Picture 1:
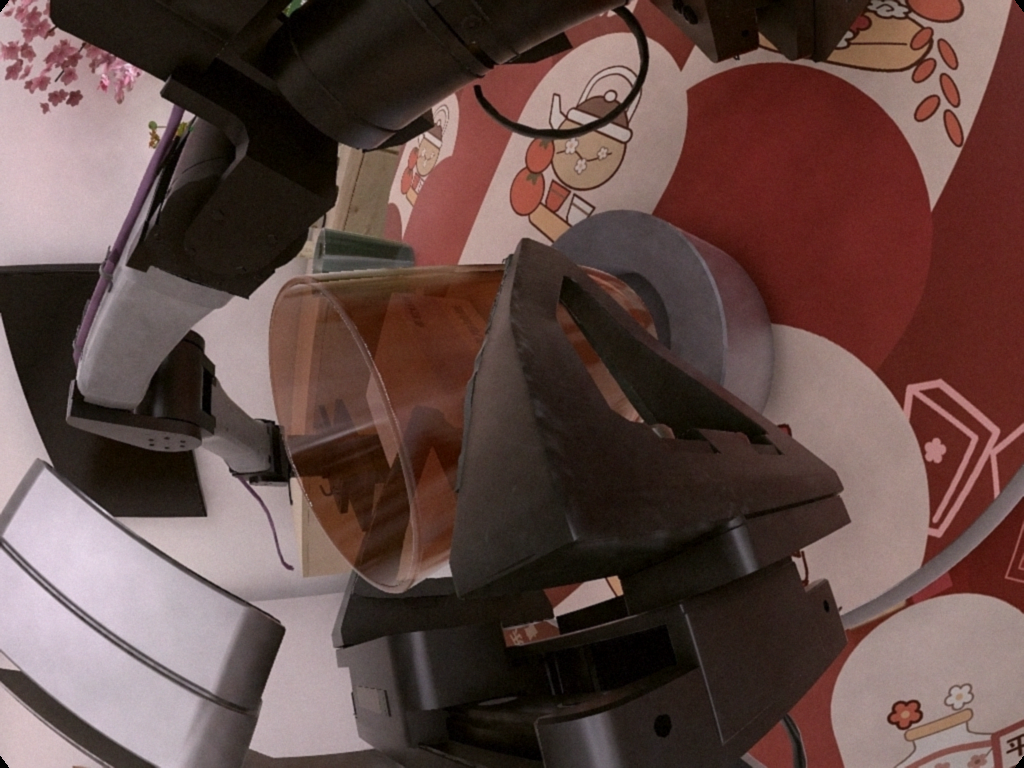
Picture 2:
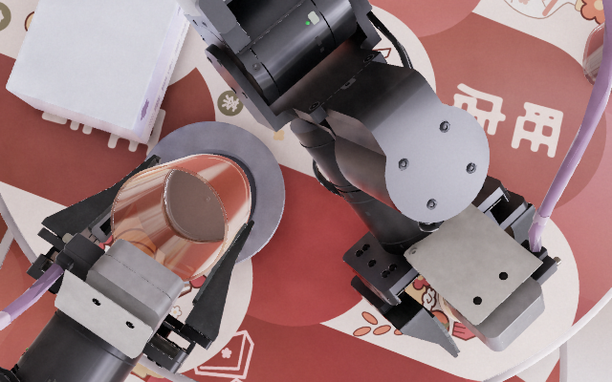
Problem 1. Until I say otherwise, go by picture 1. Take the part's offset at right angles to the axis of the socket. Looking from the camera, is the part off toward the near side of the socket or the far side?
Near side

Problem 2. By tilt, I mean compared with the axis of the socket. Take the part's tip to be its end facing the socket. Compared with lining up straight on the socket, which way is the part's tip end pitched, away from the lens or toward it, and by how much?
Away from the lens, 12°

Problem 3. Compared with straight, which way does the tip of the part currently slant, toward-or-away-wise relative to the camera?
Away from the camera

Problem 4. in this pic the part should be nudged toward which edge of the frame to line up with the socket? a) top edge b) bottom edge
a

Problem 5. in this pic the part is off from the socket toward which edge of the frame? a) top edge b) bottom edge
b

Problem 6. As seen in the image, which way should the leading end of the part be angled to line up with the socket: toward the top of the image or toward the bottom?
bottom

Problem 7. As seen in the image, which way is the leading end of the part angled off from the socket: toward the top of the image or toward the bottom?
top
